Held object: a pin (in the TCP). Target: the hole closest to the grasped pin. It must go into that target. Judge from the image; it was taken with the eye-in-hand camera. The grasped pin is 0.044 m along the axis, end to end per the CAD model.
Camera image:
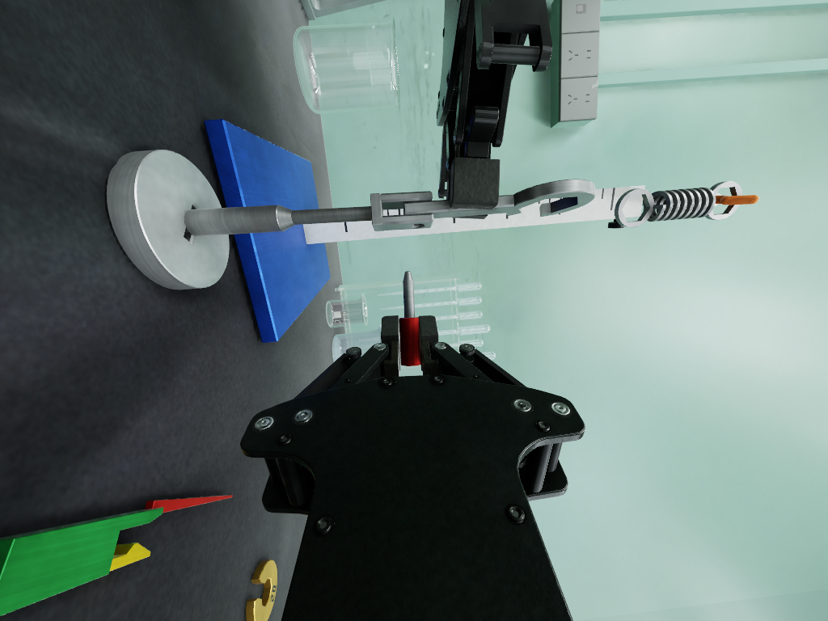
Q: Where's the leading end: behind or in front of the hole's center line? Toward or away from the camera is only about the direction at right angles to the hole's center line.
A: behind
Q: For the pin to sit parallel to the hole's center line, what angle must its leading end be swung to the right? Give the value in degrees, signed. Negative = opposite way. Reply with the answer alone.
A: -1
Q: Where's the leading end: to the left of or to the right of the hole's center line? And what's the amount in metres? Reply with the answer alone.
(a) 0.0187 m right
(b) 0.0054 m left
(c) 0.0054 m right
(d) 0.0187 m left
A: b
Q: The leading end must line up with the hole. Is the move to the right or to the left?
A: right
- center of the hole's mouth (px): (417, 225)
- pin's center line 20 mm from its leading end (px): (409, 313)
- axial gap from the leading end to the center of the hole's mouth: 0.0185 m
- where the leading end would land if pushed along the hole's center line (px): (405, 231)
